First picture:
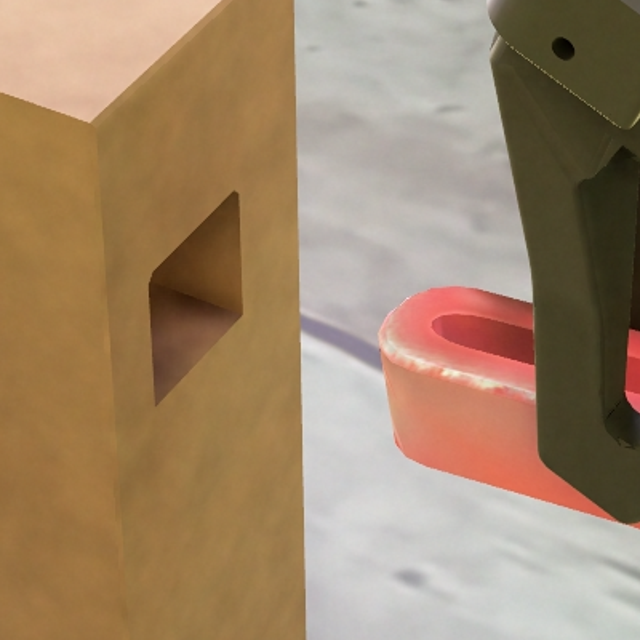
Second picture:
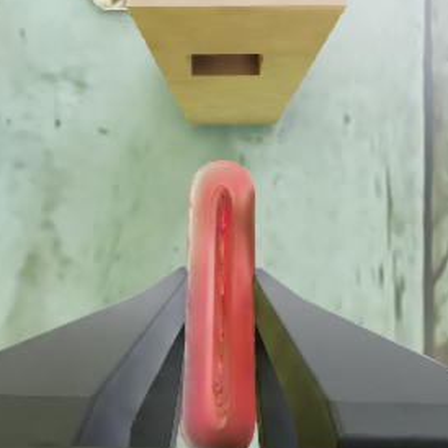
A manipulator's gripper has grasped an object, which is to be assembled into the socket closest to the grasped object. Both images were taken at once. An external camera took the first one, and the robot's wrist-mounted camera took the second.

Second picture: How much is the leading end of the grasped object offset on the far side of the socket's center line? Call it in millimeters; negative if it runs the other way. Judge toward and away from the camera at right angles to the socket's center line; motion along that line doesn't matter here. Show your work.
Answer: The second picture: leading end at [224, 165], socket at [225, 65]
The first picture: leading end at [395, 359], socket at [196, 296]
Let g be the gap along the axis, d the offset away from the second picture's camera, and s the offset to the right in the second picture
s ≈ -0.2 mm
In the second picture it looks 27.9 mm out along the axis: 0.95 g + 0.3 d = 27.9
In the first picture it looks -1.1 mm across the axis (down is positive): 0.73 d - 0.68 s = -1.1
Solving: g = 29.9 mm, d = -1.7 mm
So: -1.7
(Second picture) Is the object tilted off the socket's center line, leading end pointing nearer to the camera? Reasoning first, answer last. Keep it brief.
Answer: If it were straight, the object would be seen about 85° from end-on
It's seen about 79° from end-on
Its tail end leans 85 - 79 = 6° nearer to the camera, so its leading end points further from the camera
So: no
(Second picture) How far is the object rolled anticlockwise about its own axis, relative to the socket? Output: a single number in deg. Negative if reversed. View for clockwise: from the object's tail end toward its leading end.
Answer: 3
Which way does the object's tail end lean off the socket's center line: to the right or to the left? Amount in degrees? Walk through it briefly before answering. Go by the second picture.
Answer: Leading end at [224, 165]
50 mm back along its center line: [220, 371]
If it were straight, that would be at [224, 365]
The difference has a component of 3.8 px to the left
At about 4.05 px/mm, that's 3.8 / 4.05 = 0.9 mm
Its tail end leans asin(0.9 / 50) = 1° that way, so its leading end points to the right
So: left, 1°
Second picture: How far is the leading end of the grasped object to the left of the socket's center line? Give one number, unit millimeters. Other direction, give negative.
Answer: 0.2
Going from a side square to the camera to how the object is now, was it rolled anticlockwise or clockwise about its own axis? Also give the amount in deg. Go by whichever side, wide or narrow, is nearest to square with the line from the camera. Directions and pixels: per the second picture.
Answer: anticlockwise, 4°
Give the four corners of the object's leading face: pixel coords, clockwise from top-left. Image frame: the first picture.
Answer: [406, 285], [422, 386], [384, 432], [367, 331]
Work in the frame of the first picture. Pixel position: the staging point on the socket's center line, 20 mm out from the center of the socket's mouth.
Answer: [329, 344]
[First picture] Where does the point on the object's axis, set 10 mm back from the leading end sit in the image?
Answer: [463, 378]
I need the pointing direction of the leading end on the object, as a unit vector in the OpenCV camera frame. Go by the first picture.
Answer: [-0.86, -0.24, 0.45]
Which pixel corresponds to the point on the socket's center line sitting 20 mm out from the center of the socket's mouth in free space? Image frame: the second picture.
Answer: [225, 132]
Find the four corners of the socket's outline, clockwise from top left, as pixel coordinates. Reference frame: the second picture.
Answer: [184, 54], [264, 53], [259, 75], [191, 75]
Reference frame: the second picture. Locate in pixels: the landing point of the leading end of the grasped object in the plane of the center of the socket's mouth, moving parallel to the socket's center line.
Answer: [224, 64]
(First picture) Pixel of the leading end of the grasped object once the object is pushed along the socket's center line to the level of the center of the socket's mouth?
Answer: [195, 287]
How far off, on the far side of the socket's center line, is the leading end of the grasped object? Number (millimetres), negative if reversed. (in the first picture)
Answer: -1.2
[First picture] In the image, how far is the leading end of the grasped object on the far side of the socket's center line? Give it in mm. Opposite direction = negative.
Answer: -1.2
